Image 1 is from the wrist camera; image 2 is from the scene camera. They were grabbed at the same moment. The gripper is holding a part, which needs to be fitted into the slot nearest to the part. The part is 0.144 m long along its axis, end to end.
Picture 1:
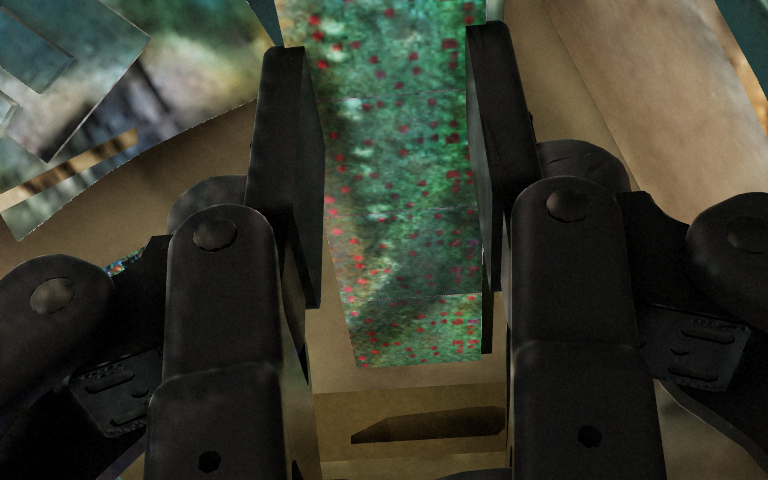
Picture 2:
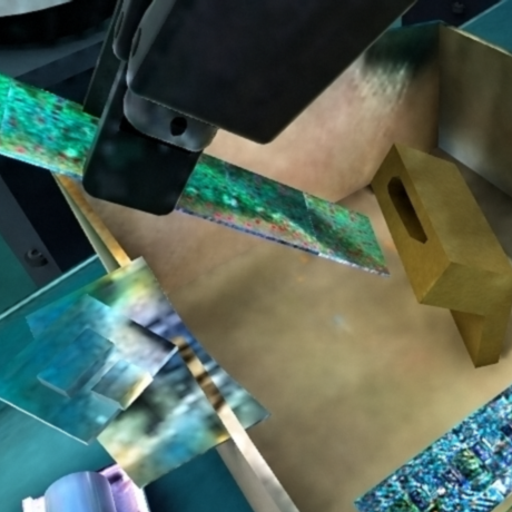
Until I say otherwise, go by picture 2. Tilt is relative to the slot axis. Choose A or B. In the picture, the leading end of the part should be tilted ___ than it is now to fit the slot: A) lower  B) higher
B
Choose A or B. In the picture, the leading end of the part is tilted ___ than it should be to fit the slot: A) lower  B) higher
A
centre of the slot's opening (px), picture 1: (430, 424)
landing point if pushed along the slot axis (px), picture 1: (424, 365)
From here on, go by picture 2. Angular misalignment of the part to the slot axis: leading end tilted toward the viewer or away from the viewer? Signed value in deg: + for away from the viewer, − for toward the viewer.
4
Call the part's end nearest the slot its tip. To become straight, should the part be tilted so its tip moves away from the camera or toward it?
It should be tilted so its tip moves toward the camera.
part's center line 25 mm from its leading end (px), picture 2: (315, 224)
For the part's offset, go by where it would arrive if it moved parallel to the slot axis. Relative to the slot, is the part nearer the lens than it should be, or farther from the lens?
Farther
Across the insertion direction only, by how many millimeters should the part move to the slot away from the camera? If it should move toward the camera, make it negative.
-9 mm
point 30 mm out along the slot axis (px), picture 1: (423, 344)
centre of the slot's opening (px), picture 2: (405, 211)
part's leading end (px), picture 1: (424, 357)
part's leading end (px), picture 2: (374, 245)
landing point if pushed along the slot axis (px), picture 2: (382, 247)
